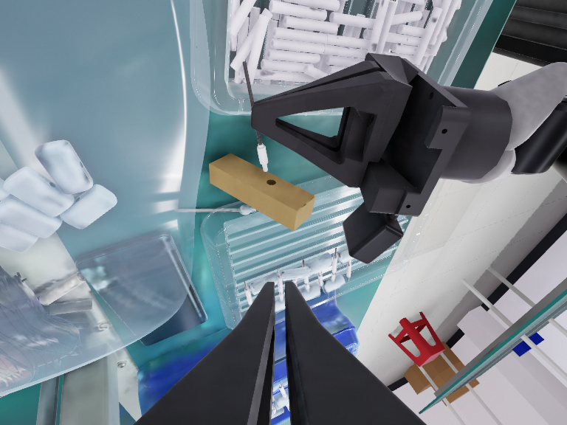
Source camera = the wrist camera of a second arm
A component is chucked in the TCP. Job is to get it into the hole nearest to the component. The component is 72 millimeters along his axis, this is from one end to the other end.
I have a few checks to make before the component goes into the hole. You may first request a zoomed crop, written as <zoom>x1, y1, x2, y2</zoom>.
<zoom>220, 130, 320, 230</zoom>
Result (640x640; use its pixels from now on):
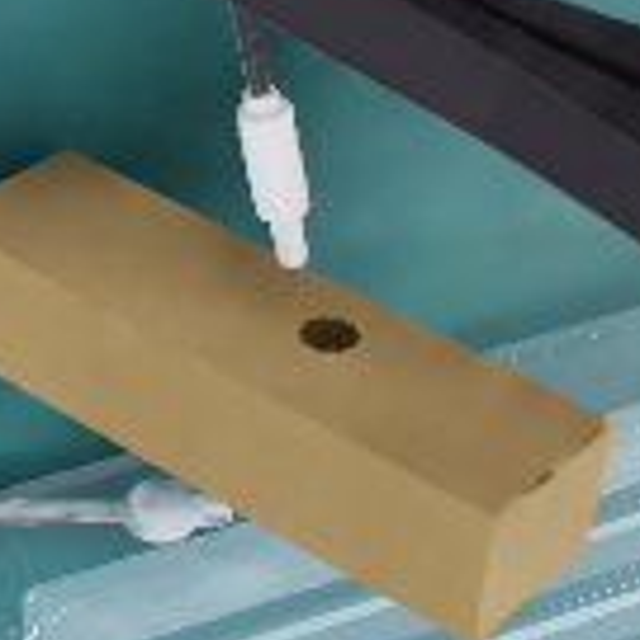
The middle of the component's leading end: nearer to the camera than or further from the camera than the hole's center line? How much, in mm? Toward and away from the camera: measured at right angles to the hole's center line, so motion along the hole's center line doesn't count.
Further, 3.6 mm
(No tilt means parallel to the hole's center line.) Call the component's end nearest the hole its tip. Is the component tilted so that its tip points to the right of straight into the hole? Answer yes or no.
yes
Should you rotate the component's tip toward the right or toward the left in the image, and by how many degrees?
Toward the left, 13.6°
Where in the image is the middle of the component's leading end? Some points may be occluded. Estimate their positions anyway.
(293, 261)
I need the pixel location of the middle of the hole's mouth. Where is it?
(329, 334)
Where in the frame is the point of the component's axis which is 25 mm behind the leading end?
(252, 55)
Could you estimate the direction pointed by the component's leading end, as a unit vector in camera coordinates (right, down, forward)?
[0.13, 0.76, 0.64]
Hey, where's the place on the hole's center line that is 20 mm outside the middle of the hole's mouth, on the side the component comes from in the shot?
(344, 178)
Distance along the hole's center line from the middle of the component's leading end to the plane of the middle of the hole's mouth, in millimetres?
6.9 mm
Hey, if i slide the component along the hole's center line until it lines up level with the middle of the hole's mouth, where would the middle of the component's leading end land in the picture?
(289, 312)
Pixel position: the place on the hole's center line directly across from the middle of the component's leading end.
(334, 283)
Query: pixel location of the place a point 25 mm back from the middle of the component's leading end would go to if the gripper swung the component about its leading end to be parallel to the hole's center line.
(310, 54)
